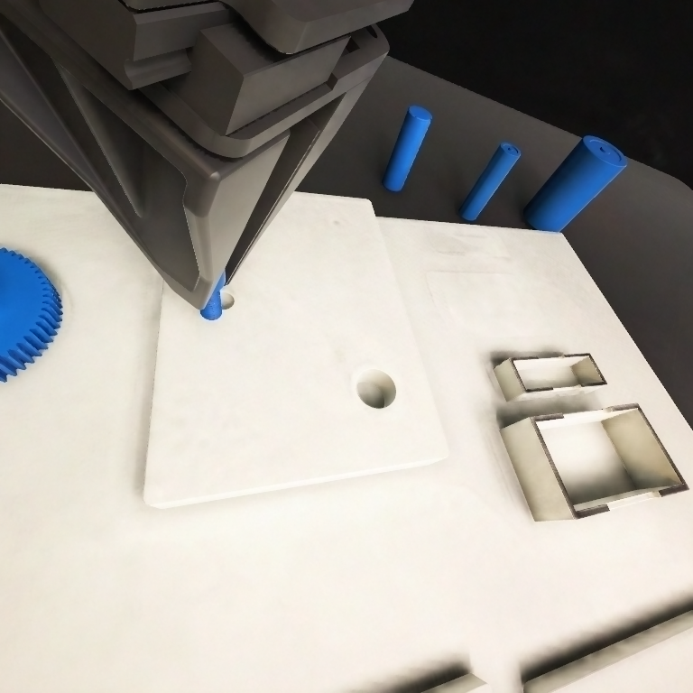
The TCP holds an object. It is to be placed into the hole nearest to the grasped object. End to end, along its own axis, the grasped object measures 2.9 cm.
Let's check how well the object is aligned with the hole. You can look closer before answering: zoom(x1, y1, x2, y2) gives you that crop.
zoom(140, 260, 240, 360)
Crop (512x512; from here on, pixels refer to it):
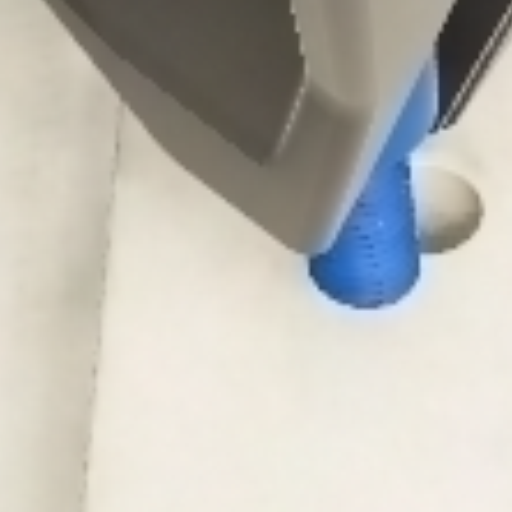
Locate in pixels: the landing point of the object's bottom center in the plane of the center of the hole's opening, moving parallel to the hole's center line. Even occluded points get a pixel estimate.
[365, 270]
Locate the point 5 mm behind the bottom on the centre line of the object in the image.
[359, 232]
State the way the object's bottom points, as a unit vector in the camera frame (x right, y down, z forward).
[-0.26, 0.47, 0.84]
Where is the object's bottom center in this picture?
[365, 268]
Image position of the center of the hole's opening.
[423, 208]
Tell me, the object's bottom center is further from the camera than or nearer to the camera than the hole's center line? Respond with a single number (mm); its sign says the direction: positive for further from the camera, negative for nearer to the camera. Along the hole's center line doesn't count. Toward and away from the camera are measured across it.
-6
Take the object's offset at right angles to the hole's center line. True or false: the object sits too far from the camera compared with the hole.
False
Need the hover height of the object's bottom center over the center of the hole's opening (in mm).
0 mm
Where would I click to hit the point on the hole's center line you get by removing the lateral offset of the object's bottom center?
[423, 206]
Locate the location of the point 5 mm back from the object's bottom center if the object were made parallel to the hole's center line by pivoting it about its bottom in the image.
[358, 231]
